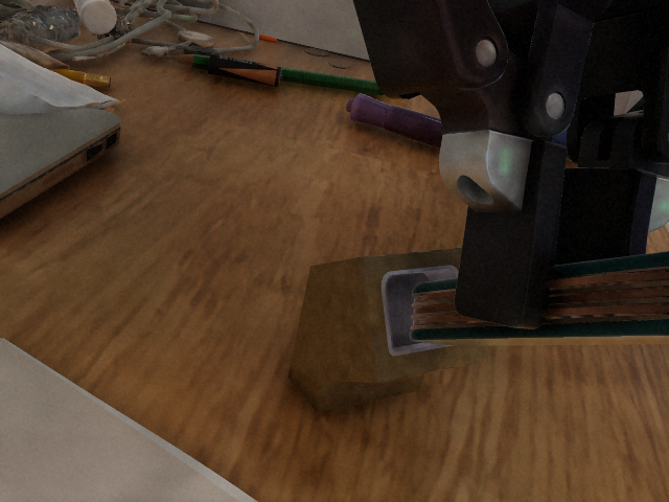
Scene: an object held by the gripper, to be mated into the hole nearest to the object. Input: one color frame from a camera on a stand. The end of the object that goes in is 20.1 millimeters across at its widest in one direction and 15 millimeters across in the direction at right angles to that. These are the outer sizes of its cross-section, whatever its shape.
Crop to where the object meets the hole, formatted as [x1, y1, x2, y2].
[320, 130, 650, 460]
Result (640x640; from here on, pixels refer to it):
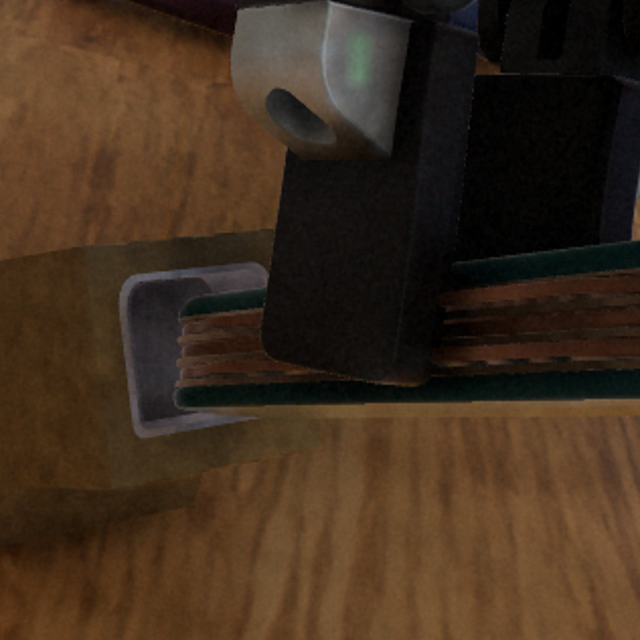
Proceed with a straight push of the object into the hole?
Not yet. Twist the object 12 degrees counterclockwise, as seen from its rear end. Move the object 1.9 mm up in the image. Then push it straight in.
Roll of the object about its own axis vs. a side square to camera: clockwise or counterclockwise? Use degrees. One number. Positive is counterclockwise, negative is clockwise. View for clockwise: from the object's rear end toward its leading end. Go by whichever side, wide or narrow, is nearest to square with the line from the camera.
-8
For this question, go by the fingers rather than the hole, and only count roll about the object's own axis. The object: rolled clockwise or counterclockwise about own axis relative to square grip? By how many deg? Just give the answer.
1 degree clockwise
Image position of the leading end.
[206, 360]
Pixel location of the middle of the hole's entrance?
[204, 346]
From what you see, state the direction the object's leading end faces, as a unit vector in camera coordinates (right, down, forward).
[-0.50, 0.11, 0.86]
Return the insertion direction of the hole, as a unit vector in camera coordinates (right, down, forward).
[-0.53, 0.11, 0.84]
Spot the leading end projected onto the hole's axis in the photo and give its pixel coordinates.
[208, 346]
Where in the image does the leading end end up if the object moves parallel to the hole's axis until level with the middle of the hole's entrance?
[202, 360]
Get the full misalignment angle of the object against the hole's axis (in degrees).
1
